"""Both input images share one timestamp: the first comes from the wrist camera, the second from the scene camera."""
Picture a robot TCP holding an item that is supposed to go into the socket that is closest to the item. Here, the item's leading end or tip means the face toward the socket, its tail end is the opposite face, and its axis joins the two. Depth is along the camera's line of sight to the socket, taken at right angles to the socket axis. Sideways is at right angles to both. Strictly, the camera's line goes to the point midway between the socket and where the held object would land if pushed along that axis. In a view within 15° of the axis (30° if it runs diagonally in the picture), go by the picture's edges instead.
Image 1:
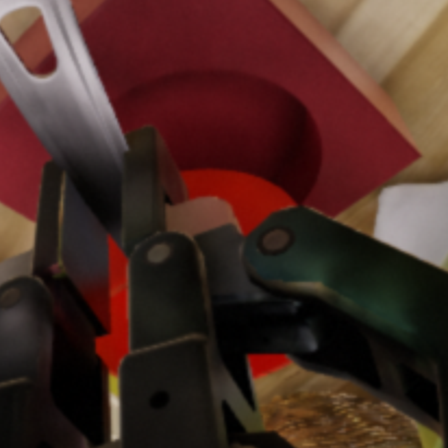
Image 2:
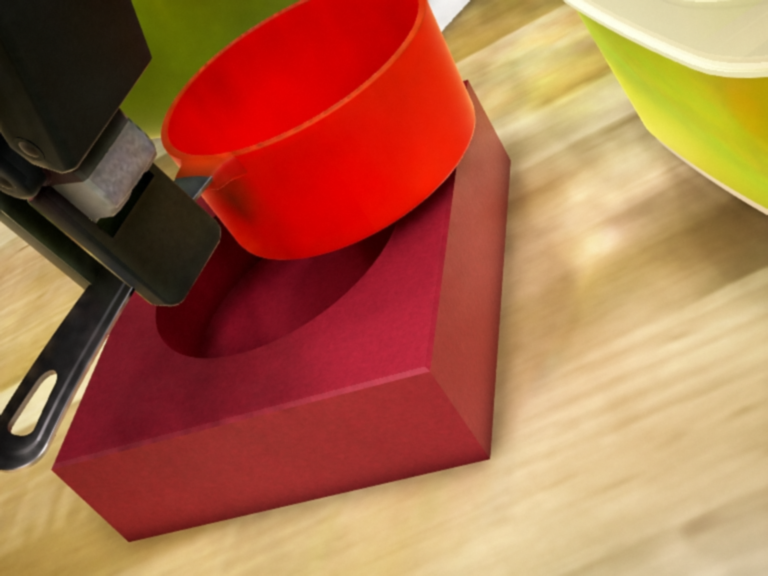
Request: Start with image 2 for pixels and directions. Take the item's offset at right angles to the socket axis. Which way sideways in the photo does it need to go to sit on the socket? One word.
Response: left

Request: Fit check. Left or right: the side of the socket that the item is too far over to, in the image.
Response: Right

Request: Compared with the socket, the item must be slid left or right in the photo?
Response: Left

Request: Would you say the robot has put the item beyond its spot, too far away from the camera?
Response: Yes

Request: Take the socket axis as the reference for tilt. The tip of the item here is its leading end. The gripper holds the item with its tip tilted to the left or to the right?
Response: The tip is tilted to the left.

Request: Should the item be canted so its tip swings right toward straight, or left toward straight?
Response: Right

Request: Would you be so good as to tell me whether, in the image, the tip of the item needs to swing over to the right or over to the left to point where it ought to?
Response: It needs to swing 2° over to the right.
